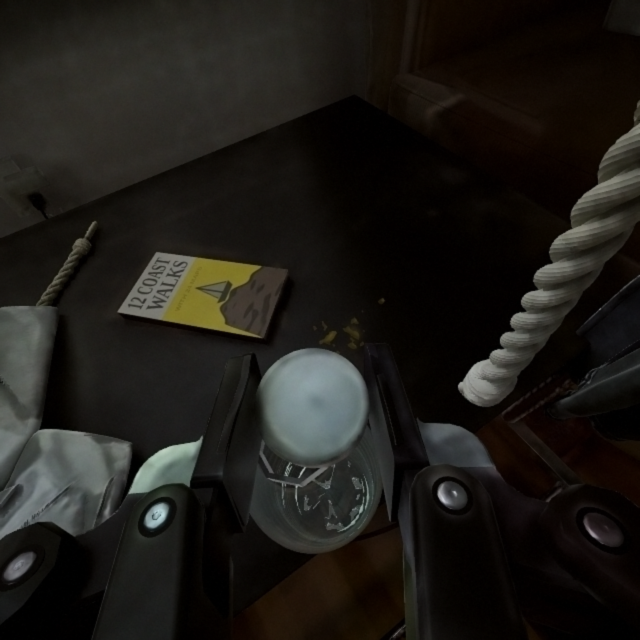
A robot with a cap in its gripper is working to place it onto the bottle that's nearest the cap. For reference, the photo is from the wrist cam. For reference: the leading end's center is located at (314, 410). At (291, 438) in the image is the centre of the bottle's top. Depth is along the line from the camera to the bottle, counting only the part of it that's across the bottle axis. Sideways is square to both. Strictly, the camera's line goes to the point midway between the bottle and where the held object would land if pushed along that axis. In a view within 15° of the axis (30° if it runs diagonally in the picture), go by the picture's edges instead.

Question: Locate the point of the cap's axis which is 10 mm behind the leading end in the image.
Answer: (311, 402)
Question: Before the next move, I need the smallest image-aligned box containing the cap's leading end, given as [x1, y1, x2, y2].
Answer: [263, 361, 367, 468]
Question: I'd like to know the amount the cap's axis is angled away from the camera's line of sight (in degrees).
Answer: 13 degrees
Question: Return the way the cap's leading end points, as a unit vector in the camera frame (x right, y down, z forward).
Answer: [0.08, 0.45, 0.89]
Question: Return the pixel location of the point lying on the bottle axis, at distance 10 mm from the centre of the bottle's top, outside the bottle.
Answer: (285, 430)
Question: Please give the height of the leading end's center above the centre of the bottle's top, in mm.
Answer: 7.1 mm
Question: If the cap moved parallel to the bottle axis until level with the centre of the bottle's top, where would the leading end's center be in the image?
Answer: (317, 417)
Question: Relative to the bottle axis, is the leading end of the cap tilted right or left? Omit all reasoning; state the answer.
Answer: right
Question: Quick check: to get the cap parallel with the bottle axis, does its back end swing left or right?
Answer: right
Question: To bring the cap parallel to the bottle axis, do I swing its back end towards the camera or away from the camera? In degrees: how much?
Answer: away, 4 degrees
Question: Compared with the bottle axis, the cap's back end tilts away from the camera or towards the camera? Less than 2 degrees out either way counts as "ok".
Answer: towards
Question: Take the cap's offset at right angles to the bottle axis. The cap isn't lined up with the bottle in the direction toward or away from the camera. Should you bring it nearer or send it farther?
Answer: Nearer
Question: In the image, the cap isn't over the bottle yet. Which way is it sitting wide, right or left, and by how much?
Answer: Right, 9.3 mm
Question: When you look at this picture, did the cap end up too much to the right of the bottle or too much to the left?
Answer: right
